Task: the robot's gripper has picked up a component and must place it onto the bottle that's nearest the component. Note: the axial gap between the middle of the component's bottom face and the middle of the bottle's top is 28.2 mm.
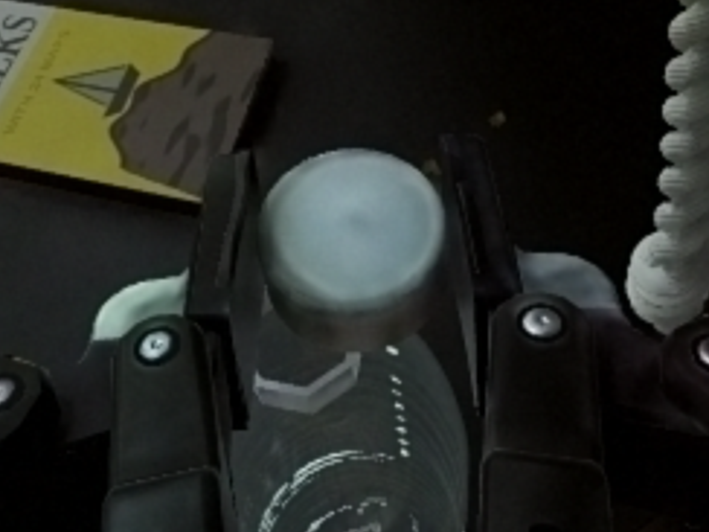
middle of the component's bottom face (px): (356, 265)
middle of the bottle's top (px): (296, 328)
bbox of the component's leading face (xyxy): [264, 188, 448, 354]
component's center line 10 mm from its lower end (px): (350, 229)
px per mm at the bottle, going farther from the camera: 5.3
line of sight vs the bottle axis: 25°
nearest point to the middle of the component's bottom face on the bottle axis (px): (276, 251)
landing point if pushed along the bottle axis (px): (367, 342)
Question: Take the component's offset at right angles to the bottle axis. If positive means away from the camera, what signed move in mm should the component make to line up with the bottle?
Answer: +5.4 mm
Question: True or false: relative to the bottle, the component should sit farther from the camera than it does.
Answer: True
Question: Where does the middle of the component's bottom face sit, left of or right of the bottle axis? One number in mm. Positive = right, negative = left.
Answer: 12.2
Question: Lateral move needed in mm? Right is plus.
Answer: -12.2 mm
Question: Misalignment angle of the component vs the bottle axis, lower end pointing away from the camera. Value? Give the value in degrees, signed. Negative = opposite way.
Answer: -4
